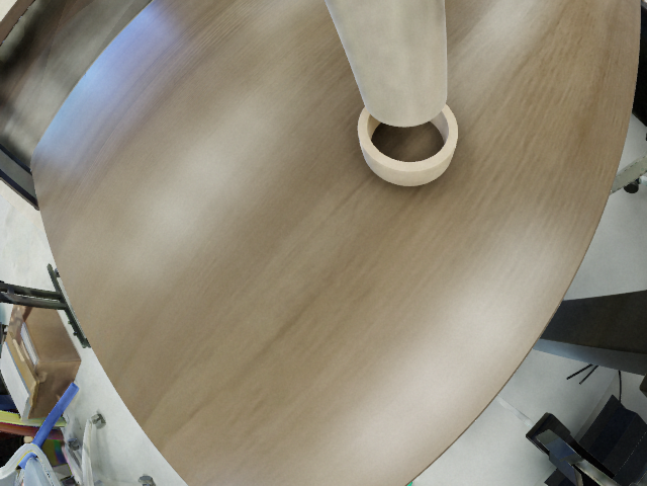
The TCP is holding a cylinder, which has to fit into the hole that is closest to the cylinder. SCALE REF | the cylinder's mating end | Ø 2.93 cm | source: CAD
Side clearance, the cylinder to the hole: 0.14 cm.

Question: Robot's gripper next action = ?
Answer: Tilt the cylinder's rear end 5 degrees right, pivoting on its bottom. Shift the cylinder 0.001 m right and 0.001 m toward the camera. Then guide it straight in.
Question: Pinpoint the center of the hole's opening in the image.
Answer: (407, 125)
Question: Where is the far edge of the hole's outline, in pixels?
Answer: (407, 94)
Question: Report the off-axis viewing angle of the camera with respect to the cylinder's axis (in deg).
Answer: 42 degrees
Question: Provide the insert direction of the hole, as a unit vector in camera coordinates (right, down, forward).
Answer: [0.23, 0.21, 0.95]
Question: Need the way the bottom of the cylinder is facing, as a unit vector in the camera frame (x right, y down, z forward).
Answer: [0.31, 0.24, 0.92]
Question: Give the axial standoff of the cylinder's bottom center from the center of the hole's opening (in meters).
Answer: 0.018 m
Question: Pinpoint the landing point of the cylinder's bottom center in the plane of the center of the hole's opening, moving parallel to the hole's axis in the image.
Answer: (404, 122)
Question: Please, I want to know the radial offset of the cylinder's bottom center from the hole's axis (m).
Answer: 0.002 m
